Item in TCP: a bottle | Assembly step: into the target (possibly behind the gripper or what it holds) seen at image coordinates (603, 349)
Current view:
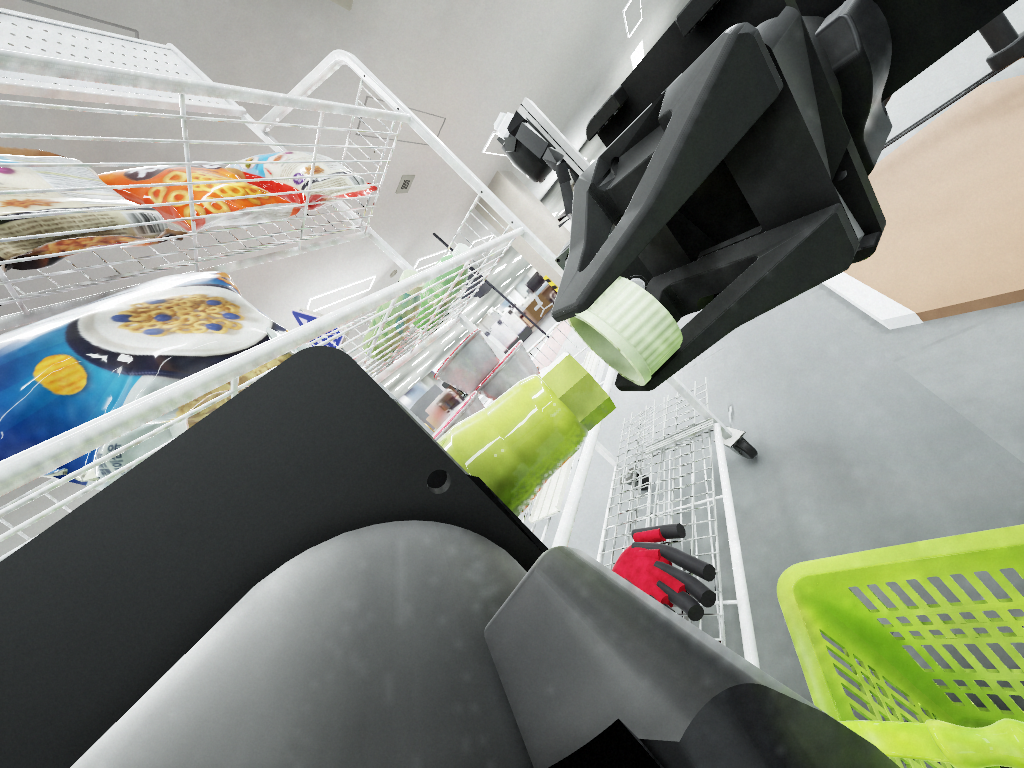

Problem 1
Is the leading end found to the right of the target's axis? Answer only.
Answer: yes
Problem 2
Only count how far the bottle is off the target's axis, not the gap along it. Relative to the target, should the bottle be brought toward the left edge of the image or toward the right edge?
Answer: It should be brought toward the left edge.
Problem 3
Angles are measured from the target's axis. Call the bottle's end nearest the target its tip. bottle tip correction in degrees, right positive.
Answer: -4
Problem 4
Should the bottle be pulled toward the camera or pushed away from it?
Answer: pulled
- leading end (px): [589, 378]
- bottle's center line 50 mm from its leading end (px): [486, 469]
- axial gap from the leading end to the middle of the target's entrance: 8.2 mm
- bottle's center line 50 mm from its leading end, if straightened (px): [493, 477]
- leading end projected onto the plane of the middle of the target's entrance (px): [606, 362]
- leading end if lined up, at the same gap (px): [584, 368]
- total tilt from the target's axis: 4 deg
